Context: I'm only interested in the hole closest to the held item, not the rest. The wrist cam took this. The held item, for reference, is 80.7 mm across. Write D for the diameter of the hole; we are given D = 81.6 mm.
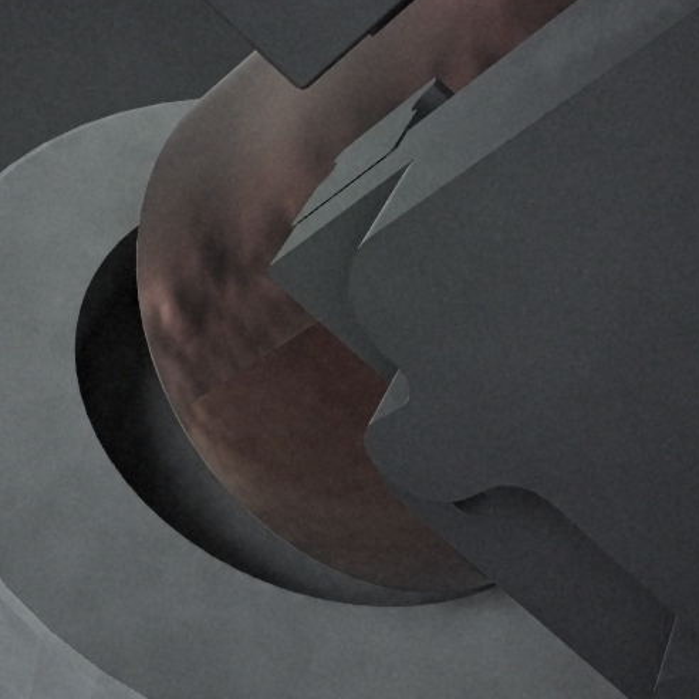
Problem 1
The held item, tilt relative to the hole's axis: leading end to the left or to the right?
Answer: left

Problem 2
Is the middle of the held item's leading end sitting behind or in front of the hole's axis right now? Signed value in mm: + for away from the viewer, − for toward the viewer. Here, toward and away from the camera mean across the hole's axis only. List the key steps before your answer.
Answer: Leading end at (392, 308), hole at (344, 368)
Gap along the axis ≈ 17.5 mm
Pushed straight in, it lands at (359, 385)
Its miss has a component of 9.6 px toward the viewer
Scale that way ≈ 4.83 px/mm
Offset = 9.6 / 4.83 = 2.0 mm
So: -2.0

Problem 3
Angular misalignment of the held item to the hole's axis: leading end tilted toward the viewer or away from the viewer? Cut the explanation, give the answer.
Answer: away

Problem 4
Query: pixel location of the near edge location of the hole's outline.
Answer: (254, 577)

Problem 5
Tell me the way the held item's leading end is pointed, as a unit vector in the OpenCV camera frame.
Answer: [-0.53, 0.38, 0.76]

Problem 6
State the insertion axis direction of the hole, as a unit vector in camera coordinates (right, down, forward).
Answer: [-0.26, 0.69, 0.67]
